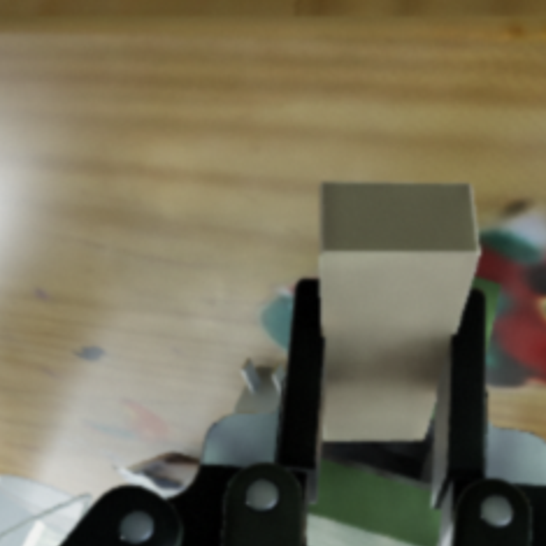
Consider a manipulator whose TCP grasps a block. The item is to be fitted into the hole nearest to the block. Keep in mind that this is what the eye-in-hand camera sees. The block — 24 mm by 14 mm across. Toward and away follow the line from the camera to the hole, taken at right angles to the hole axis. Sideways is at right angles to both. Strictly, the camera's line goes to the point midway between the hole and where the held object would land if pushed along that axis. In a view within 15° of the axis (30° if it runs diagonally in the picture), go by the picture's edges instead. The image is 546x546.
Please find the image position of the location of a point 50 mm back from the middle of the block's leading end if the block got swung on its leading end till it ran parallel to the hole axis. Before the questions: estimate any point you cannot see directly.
x=416, y=304
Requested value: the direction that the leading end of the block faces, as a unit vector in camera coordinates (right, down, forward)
[-0.06, 0.45, 0.89]
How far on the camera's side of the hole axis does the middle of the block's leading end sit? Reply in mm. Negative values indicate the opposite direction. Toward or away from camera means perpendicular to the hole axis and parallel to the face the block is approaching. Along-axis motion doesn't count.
-0.5
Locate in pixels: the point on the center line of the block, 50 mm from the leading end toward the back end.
x=387, y=304
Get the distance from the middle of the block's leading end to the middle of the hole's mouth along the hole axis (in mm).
9.5 mm
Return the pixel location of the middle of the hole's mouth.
x=389, y=441
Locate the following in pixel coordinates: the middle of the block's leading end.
x=373, y=414
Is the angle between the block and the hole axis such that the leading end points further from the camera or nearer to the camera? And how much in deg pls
further, 2.5°
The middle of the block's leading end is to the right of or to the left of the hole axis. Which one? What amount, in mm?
left, 6.3 mm
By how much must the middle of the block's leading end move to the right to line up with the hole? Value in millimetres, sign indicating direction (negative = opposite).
6.3
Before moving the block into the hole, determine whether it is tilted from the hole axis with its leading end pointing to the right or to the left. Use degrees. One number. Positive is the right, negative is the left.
5.5
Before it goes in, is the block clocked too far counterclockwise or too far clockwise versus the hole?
counterclockwise
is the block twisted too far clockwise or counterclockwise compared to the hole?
counterclockwise
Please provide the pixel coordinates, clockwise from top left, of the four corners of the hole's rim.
x=348, y=399, x=444, y=428, x=431, y=484, x=331, y=454
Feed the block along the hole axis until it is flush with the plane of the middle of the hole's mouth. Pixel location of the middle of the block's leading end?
x=367, y=429
